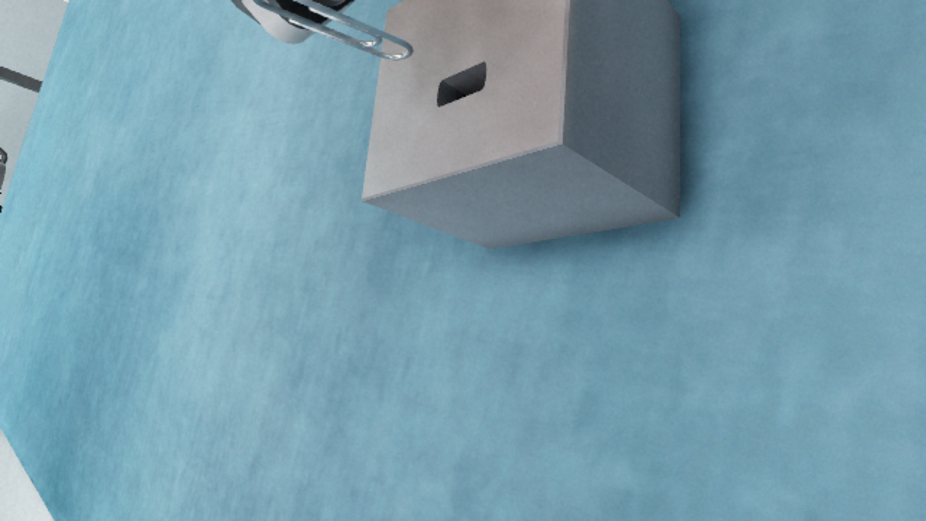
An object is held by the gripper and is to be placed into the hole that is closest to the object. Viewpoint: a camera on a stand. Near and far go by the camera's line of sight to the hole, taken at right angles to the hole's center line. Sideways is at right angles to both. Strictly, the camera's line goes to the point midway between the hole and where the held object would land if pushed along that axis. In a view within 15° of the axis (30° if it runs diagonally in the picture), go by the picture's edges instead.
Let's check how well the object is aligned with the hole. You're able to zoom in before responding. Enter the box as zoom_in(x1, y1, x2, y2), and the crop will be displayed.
zoom_in(260, 0, 570, 310)
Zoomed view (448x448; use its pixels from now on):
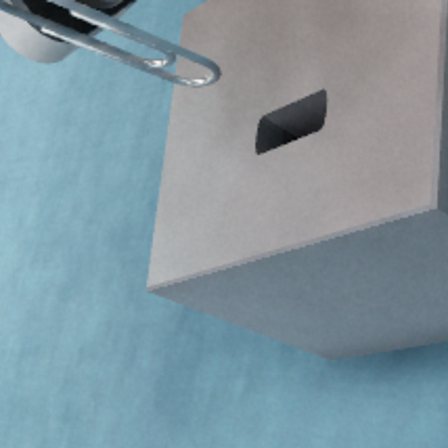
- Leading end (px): [214, 81]
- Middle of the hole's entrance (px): [290, 122]
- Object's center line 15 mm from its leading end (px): [105, 35]
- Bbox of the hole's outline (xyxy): [253, 86, 328, 157]
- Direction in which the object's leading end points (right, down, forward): [0.75, 0.13, 0.64]
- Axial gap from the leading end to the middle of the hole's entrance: 12.7 mm
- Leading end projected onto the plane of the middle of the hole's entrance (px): [287, 126]
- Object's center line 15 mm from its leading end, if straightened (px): [112, 18]
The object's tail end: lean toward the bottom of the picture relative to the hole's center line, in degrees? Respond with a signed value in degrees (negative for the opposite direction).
8
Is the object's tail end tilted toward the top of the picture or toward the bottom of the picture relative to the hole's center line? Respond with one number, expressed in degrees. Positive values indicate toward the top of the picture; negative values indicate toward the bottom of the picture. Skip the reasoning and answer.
-8
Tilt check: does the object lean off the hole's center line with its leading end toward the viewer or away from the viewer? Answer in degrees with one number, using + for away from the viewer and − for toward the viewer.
0
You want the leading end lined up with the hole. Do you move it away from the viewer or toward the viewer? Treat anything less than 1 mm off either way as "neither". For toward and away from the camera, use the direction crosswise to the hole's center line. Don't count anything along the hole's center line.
neither
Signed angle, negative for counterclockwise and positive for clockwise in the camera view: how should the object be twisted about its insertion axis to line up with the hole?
-6°
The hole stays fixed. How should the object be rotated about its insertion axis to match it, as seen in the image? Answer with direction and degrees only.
counterclockwise 6 degrees
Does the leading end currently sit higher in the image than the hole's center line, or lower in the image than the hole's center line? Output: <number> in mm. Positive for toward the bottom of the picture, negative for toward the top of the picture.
0.5
